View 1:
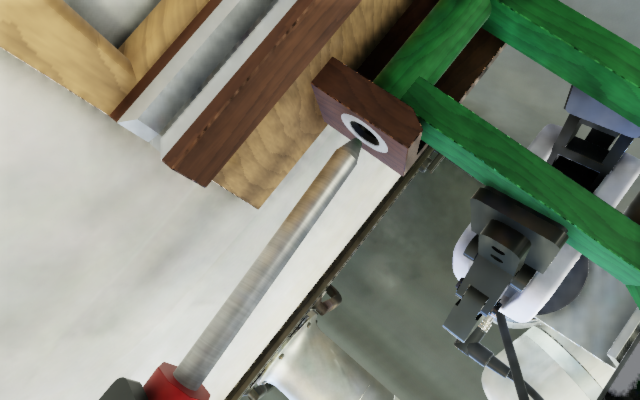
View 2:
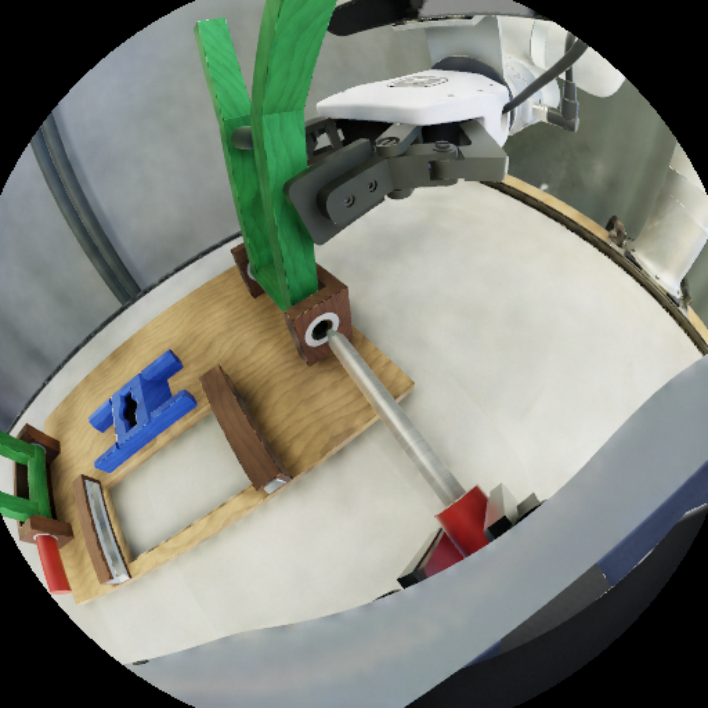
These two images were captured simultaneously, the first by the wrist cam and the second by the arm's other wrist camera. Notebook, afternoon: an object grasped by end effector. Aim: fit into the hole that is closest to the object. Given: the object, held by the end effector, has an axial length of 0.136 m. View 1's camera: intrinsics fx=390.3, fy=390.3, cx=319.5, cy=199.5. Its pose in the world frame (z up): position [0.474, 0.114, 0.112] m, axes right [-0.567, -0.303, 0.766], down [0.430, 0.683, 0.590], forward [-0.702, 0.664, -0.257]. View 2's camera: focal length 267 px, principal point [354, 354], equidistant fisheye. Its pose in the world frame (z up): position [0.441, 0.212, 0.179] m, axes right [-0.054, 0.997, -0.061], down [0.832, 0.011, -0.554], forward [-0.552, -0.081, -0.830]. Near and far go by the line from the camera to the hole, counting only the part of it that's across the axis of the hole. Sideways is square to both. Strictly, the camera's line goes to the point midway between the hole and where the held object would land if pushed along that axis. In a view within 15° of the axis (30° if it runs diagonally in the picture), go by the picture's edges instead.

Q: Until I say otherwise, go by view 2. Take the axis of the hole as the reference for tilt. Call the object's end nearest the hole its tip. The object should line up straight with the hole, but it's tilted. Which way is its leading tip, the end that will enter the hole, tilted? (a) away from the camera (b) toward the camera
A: a
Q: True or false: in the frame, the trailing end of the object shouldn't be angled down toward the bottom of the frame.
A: True
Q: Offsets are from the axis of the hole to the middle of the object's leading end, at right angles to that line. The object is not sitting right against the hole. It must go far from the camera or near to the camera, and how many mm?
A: Near to the camera, by 1.7 mm.
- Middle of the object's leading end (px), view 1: [358, 140]
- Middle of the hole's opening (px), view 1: [364, 133]
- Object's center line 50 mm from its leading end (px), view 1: [276, 254]
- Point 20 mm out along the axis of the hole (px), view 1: [329, 176]
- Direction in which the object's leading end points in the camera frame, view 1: [0.56, -0.79, 0.24]
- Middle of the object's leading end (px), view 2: [329, 331]
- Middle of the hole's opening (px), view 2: [322, 329]
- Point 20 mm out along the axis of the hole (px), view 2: [346, 354]
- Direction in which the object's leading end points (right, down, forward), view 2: [-0.50, -0.64, 0.58]
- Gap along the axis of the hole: 2.9 mm
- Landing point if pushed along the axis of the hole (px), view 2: [326, 328]
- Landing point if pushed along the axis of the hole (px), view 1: [363, 134]
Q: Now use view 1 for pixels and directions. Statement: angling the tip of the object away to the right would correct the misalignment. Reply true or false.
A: true
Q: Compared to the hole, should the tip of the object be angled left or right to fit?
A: Right.
